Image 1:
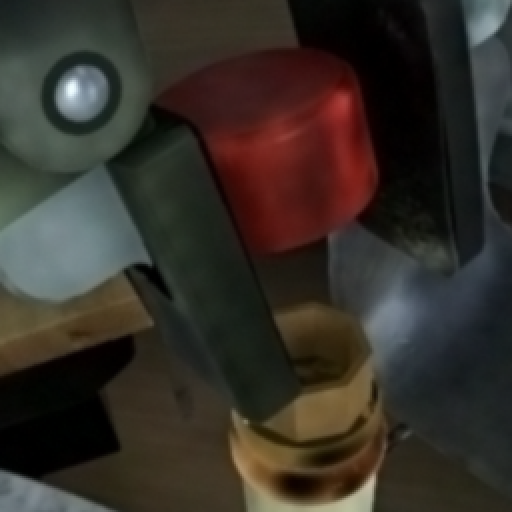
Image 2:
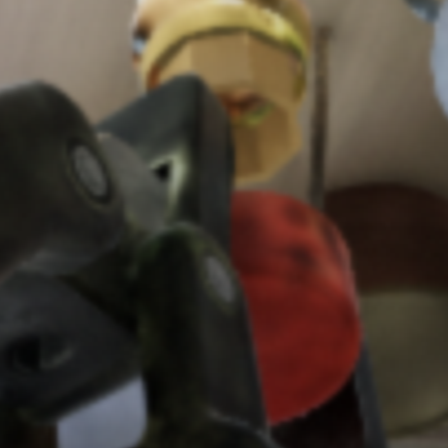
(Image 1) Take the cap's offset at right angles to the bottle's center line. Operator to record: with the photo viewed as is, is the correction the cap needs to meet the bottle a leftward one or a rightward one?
Rightward

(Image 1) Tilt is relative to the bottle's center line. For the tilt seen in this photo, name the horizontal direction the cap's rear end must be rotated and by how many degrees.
Right, 9°
